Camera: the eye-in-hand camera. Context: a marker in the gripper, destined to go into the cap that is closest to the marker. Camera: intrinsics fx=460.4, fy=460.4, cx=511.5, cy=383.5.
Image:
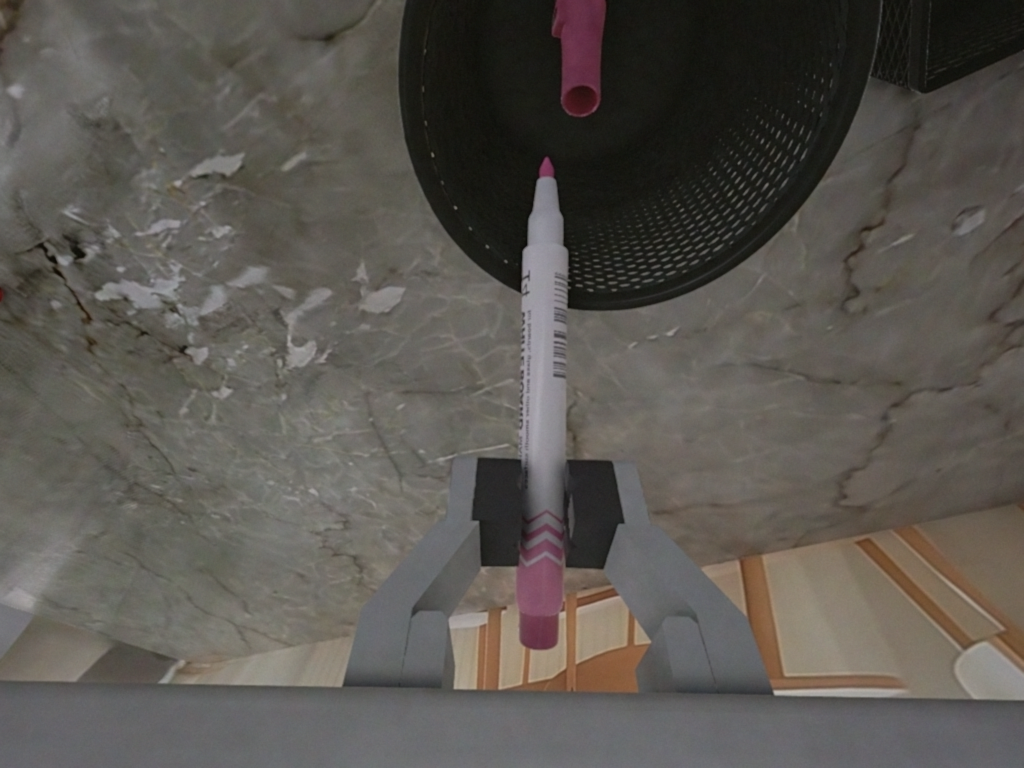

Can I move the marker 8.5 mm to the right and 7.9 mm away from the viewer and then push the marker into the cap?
Not yet. Tilt the marker's rear end 11° toward the viewer, pivoting on its leading end. Then make that move, and slide it straight in.

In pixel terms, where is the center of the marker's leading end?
(546, 158)

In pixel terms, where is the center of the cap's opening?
(580, 100)

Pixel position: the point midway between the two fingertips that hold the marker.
(541, 470)

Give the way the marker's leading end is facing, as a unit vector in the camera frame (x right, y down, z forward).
[0.02, -0.99, 0.11]

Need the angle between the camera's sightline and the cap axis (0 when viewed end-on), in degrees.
41°

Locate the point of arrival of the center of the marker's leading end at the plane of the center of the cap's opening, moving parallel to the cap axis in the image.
(550, 75)
